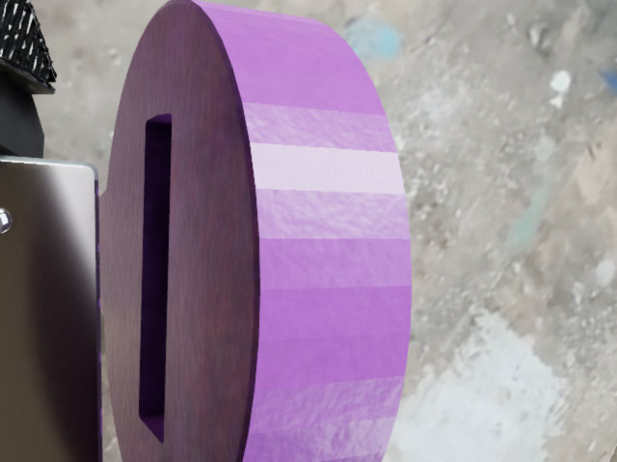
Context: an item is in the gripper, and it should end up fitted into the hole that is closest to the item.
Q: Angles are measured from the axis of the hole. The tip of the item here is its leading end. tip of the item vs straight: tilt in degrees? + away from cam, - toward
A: +12.3°

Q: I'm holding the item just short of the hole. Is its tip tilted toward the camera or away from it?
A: Away from the camera.

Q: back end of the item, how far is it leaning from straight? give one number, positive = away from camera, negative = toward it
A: -12.3°

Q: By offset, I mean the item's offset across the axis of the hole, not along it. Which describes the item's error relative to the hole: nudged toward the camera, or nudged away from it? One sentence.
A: It's nudged away from the camera.

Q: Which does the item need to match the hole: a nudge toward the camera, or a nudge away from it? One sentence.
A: It needs a nudge toward the camera.

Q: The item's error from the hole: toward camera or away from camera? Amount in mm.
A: Away from camera, 2.7 mm.

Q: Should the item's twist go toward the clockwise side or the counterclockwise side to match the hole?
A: clockwise

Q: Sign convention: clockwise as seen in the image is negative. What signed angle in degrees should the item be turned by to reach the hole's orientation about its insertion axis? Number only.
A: -7.8

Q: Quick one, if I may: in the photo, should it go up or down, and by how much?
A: Up, 12.1 mm

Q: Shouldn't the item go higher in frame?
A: Yes
